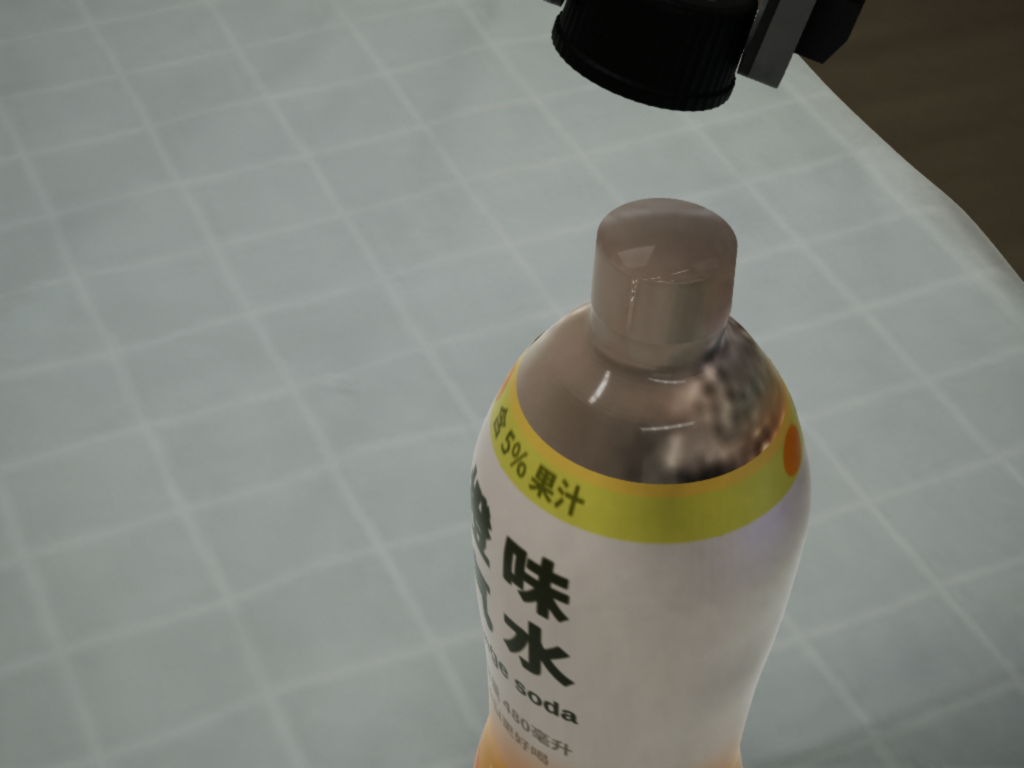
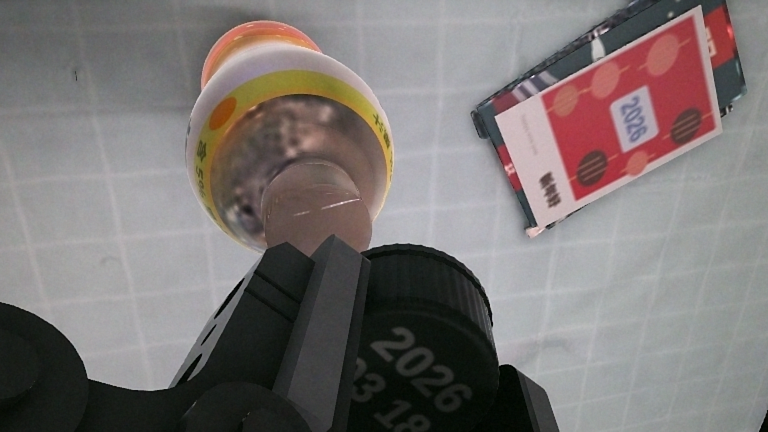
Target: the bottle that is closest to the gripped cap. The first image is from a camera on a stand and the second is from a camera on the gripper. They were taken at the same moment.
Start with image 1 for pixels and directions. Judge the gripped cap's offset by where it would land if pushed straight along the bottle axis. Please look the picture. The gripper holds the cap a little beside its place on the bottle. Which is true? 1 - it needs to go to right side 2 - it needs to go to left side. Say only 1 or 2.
1
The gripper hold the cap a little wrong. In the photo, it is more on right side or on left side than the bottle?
Left side
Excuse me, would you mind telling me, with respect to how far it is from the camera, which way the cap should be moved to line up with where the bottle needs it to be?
Farther from the camera
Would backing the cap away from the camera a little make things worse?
No
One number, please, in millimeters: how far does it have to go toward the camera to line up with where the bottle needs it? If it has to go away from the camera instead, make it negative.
-5 mm
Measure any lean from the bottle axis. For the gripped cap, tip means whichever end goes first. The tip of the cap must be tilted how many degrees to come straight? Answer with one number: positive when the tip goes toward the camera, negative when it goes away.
-9°
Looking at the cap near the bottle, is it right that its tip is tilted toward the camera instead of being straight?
Yes
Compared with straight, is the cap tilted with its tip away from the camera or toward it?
It's tilted with its tip toward the camera.
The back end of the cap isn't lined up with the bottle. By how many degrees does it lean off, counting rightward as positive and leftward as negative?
+13°
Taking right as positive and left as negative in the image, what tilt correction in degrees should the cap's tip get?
13°
